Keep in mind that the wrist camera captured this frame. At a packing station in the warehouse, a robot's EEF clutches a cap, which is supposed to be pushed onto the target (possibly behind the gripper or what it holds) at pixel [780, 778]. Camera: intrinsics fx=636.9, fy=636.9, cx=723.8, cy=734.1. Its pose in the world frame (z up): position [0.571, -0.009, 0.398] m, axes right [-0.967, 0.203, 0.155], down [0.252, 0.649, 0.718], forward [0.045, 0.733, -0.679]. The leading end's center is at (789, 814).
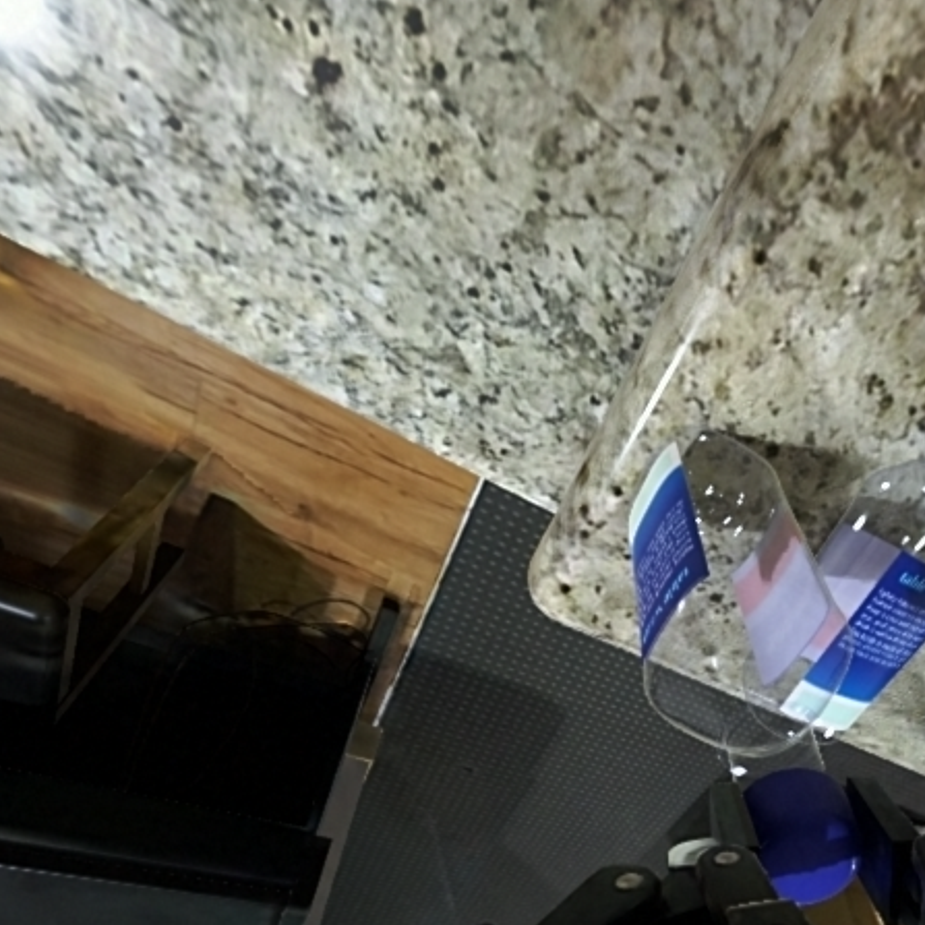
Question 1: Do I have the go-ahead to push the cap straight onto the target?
No. Swing the cap's rear end 13° further from the camera, pivoting on its leading end. Then slide it straight on.
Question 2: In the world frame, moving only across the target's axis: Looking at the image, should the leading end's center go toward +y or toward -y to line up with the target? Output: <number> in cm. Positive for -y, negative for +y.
0.02
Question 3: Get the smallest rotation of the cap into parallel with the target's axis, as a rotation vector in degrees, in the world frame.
[-13, 0, 0]
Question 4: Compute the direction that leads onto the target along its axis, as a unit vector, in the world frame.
[0.00, 0.00, -1.00]
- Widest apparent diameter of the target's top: 91 px
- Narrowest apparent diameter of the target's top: 56 px
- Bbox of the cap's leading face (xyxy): [731, 766, 847, 857]
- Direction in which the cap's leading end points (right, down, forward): [-0.10, -0.55, 0.83]
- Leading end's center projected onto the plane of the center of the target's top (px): (780, 779)
